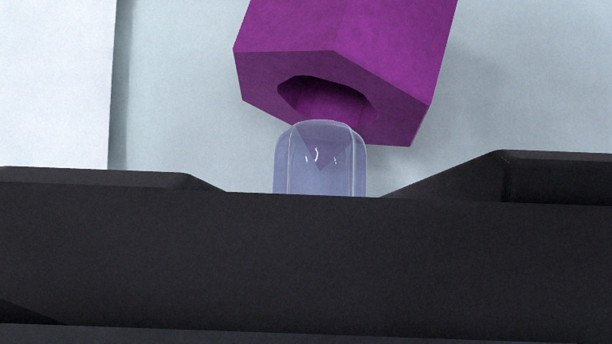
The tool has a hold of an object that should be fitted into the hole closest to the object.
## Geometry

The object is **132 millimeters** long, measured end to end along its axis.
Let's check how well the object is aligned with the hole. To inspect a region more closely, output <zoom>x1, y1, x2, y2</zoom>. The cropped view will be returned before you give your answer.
<zoom>240, 30, 420, 210</zoom>
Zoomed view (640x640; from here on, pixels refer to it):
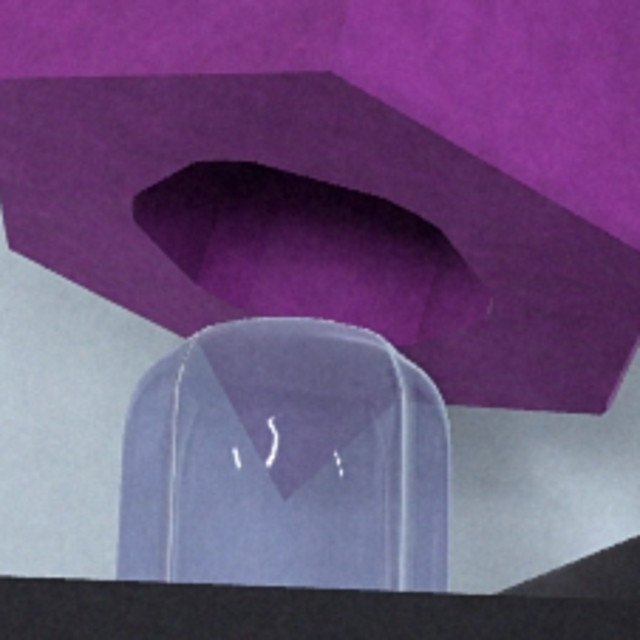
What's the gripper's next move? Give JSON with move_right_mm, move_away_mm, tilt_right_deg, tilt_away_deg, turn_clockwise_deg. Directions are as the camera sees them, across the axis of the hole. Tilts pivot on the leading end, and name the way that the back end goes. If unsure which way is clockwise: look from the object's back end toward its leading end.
{"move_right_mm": -0.4, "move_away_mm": -6.4, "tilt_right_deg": -14, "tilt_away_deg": 3, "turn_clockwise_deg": 0}
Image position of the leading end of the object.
(288, 347)
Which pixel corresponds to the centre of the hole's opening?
(310, 258)
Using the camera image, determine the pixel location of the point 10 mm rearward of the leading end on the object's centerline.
(284, 510)
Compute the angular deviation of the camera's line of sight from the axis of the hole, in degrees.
66.1 degrees
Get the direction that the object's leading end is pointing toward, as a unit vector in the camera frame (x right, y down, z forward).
[0.03, -0.94, 0.34]
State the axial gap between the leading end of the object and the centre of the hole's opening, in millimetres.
3.0 mm
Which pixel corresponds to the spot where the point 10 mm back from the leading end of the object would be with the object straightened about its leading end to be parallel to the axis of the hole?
(240, 504)
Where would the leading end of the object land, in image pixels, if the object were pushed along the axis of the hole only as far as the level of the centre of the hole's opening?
(302, 302)
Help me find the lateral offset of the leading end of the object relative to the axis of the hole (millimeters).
6.4 mm
